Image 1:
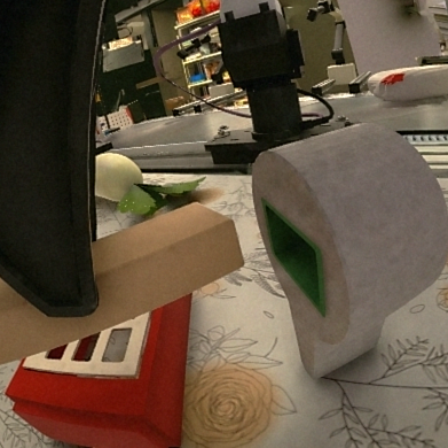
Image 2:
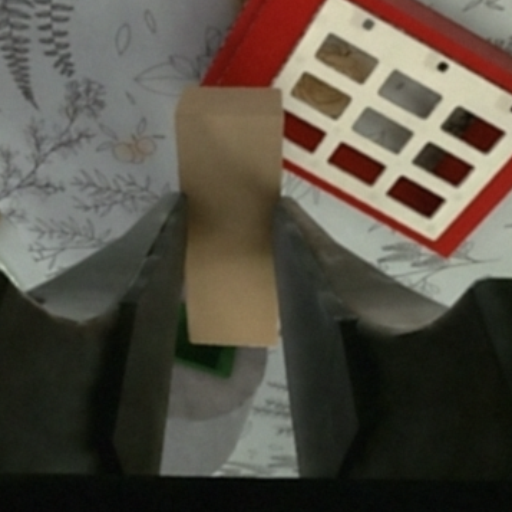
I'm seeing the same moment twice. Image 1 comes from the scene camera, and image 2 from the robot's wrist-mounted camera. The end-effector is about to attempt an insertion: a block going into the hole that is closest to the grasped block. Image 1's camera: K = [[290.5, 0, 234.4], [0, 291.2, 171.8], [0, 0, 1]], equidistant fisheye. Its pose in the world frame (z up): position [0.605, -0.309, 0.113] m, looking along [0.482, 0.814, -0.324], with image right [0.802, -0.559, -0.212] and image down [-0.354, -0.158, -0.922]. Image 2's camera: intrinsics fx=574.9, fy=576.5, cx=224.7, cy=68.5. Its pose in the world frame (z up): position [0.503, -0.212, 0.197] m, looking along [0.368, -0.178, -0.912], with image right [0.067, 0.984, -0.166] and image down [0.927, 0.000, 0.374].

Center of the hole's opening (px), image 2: x=181, y=331
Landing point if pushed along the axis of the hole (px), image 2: x=222, y=361
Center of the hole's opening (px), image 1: x=290, y=252
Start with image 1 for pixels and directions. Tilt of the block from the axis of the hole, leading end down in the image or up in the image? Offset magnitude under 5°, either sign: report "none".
Up
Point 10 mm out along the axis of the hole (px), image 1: x=257, y=265
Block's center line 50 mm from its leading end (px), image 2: x=231, y=185
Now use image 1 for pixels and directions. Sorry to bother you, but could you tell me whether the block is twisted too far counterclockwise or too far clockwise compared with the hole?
Counterclockwise
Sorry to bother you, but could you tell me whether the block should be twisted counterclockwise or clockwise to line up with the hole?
Clockwise
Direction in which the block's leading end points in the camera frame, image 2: [0.02, 0.91, 0.42]
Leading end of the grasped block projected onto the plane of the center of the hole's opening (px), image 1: x=267, y=214
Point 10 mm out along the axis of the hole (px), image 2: x=188, y=308
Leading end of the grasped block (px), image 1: x=219, y=230
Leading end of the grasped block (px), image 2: x=234, y=325
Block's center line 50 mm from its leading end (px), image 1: x=58, y=295
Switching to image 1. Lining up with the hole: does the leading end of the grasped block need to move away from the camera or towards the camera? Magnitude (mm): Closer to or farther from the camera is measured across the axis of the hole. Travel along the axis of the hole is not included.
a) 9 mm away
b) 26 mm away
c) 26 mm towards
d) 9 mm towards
d
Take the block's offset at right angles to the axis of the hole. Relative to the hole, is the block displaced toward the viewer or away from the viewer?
Away from the viewer
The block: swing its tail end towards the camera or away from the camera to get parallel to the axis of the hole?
Away
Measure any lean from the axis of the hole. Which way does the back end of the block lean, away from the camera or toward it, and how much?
Toward the camera, 14 degrees.
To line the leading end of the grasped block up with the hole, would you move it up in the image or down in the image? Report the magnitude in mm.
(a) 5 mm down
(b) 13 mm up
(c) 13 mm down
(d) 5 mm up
c
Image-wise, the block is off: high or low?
High
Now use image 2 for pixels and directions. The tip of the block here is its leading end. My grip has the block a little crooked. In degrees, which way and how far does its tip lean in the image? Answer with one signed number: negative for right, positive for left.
-15°
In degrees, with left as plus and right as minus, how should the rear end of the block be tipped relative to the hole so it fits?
-15°
